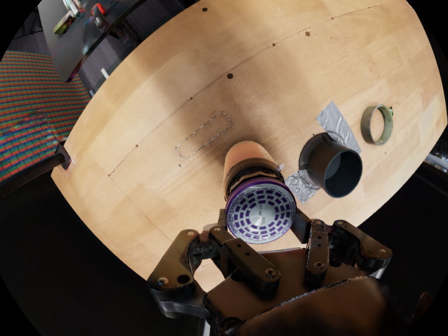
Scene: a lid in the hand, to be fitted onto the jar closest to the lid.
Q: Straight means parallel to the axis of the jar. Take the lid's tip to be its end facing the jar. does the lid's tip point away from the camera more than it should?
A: yes
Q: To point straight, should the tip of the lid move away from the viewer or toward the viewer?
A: toward
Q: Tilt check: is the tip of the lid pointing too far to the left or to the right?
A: left
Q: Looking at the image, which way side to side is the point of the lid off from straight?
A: Left
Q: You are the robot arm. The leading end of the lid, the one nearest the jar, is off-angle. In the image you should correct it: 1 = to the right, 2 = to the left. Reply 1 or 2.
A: 1
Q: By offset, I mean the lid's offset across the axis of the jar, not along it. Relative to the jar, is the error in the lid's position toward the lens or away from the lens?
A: Away from the lens
